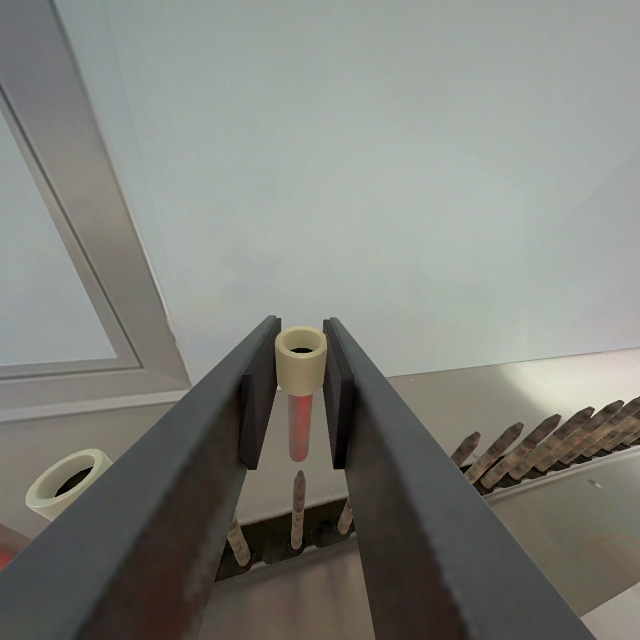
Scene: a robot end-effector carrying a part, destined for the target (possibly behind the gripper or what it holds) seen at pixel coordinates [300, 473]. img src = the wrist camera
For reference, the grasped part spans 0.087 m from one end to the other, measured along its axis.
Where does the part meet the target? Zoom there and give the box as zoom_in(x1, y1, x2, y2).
zoom_in(250, 410, 350, 510)
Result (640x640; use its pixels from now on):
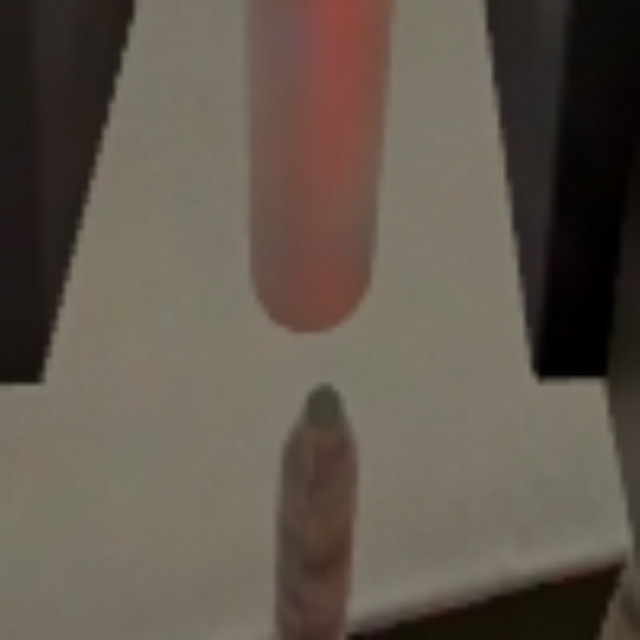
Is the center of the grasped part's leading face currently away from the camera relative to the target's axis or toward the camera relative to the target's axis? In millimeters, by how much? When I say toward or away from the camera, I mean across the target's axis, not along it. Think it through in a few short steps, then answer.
Lower end at (312, 262), target at (323, 408)
Gap along the axis ≈ 22.3 mm
Pushed straight on, it lands at (307, 375)
Its miss has a component of 32.3 px away from the camera
Scale that way ≈ 11.19 px/mm
Offset = 32.3 / 11.19 = 2.9 mm
Answer: away, 2.9 mm
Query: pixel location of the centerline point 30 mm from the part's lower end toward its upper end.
(317, 83)
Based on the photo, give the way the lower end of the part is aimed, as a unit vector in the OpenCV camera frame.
[-0.07, 0.86, 0.50]
